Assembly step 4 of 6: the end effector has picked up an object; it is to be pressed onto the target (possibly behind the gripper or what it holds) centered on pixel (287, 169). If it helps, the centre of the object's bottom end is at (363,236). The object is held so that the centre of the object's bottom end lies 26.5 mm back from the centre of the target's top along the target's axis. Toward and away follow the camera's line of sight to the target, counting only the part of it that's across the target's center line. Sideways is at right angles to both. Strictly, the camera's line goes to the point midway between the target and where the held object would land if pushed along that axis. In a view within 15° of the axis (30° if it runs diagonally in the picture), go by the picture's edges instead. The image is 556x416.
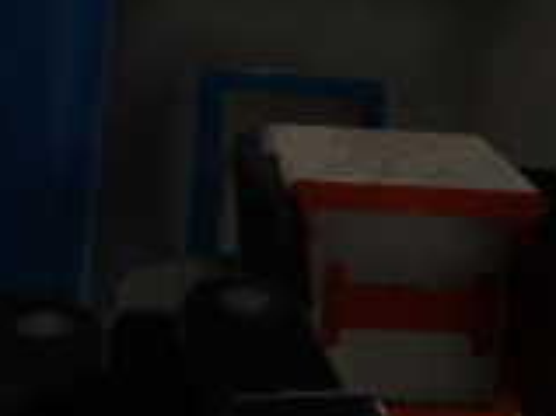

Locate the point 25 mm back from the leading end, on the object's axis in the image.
(395,300)

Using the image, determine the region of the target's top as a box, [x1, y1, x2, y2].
[184, 65, 388, 270]

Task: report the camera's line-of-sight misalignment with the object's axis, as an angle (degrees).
19 degrees

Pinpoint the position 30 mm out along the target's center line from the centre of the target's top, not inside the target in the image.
(342,188)

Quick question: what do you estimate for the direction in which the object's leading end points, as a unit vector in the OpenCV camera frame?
[-0.03, -0.22, 0.97]

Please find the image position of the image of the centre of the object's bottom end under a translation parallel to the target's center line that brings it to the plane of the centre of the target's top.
(312,213)

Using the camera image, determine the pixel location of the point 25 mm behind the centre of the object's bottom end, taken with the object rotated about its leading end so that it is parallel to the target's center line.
(426,264)

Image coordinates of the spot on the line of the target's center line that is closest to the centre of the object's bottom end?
(335,185)

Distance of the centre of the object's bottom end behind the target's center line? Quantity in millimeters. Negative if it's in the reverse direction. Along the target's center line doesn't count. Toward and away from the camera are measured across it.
+6.3

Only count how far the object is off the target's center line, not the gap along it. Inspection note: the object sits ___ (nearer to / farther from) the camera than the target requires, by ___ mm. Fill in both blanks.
Farther from, 6.3 mm

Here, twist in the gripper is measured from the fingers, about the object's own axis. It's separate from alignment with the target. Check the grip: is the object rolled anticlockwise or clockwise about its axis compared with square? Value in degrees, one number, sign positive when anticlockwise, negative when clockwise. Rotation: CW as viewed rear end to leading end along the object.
0

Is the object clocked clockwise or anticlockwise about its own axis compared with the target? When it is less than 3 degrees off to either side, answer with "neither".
neither

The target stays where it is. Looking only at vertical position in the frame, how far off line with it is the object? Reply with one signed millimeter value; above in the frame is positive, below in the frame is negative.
-4.9 mm

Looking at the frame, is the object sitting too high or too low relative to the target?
Too low

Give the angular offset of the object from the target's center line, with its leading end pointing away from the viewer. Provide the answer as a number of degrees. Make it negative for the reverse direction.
+4

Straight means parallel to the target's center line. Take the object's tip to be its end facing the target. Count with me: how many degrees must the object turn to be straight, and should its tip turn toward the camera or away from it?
4 degrees, toward the camera.

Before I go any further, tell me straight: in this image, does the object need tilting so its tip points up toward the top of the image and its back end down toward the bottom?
No

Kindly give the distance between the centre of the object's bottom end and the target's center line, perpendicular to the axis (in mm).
7.9 mm
